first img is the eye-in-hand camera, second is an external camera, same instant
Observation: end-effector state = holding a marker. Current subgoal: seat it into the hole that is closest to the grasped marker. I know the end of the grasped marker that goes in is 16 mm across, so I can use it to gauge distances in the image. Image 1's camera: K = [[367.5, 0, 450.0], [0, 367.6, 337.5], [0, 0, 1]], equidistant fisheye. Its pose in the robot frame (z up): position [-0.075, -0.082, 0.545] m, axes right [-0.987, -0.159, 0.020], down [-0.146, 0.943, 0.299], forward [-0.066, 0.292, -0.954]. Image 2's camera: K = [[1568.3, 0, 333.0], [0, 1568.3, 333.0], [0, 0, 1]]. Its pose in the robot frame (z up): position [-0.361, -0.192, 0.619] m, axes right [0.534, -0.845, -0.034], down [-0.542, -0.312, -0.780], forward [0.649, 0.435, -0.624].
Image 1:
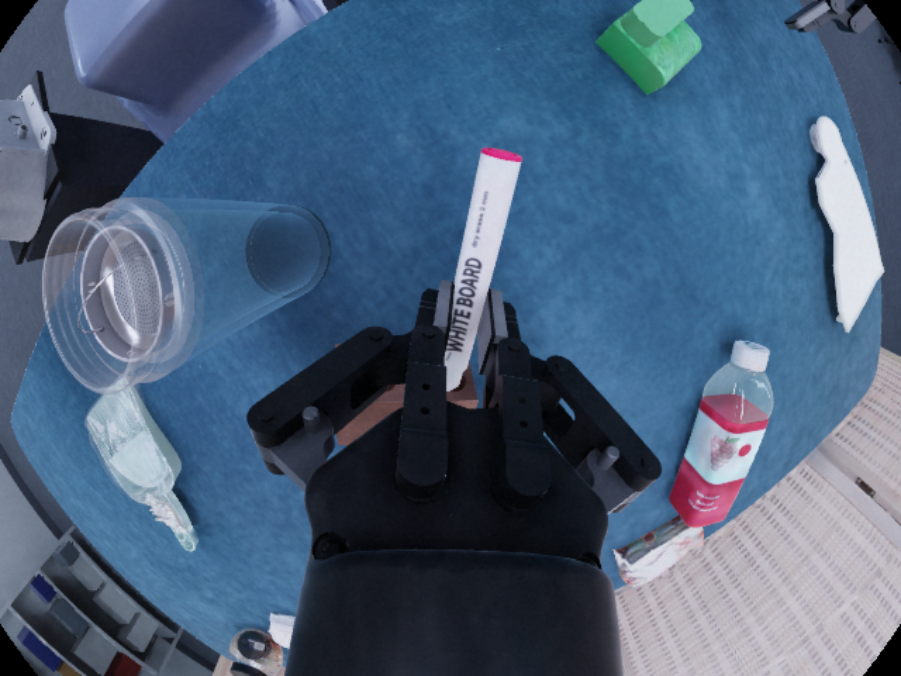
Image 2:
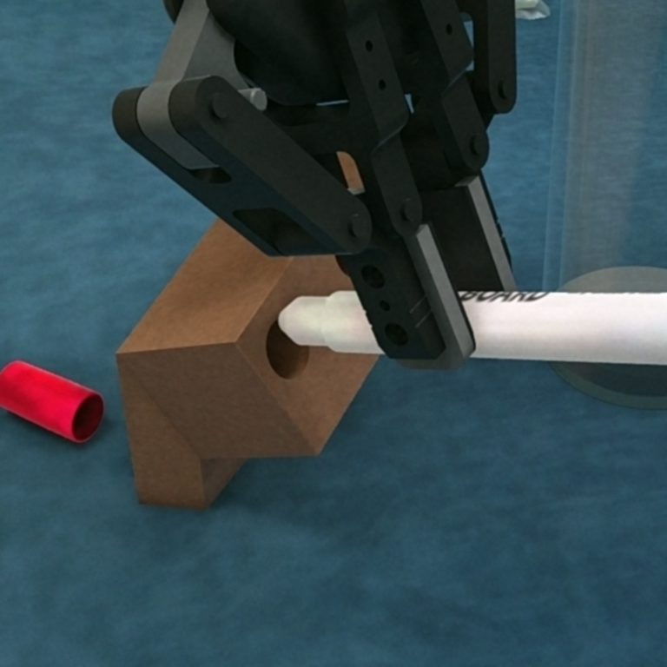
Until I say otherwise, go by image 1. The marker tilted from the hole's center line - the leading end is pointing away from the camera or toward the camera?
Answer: Toward
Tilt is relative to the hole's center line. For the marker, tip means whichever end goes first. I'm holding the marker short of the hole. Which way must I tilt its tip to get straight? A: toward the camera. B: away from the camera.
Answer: B
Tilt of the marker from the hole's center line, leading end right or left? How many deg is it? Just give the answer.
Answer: 0°
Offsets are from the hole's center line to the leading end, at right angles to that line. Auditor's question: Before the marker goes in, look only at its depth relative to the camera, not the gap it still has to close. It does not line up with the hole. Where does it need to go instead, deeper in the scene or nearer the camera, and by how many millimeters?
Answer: Deeper in the scene, 7.3 mm
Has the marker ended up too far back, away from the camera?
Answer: No
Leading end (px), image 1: (446, 387)
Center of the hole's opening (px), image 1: (451, 380)
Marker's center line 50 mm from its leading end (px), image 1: (463, 315)
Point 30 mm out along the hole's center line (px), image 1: (460, 344)
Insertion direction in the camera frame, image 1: [-0.15, 0.71, 0.69]
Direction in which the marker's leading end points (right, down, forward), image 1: [-0.17, 0.77, 0.61]
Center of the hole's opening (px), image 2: (287, 347)
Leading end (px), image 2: (285, 320)
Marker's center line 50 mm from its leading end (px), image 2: (435, 323)
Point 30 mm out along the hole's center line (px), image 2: (371, 340)
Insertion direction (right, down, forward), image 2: [-0.74, 0.07, 0.67]
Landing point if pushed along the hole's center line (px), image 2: (282, 320)
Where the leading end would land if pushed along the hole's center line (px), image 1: (446, 388)
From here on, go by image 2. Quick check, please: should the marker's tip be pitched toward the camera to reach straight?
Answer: No
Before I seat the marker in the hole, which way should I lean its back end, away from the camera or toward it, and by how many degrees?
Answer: Toward the camera, by 2 degrees.
